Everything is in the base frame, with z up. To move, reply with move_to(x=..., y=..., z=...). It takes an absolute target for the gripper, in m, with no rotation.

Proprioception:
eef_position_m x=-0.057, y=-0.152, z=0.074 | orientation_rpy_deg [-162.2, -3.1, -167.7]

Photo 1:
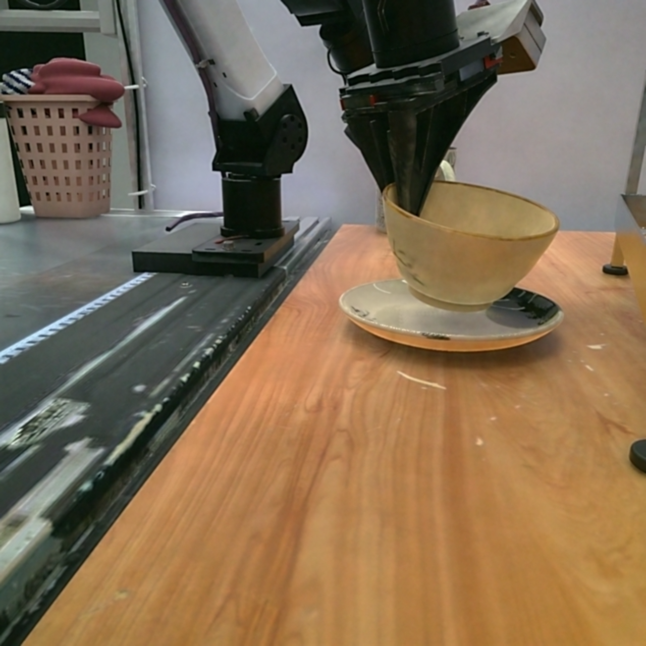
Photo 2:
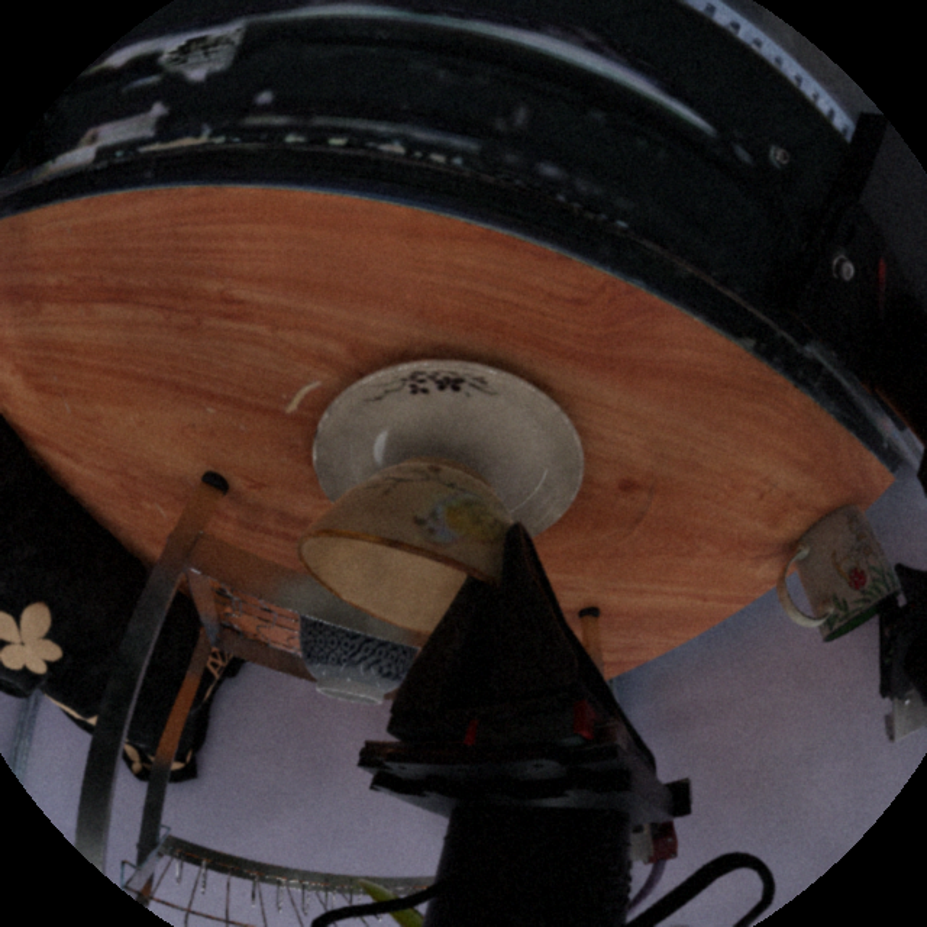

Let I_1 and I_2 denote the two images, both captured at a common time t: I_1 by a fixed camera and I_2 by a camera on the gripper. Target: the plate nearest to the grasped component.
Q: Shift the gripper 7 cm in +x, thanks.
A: move_to(x=0.013, y=-0.152, z=0.074)
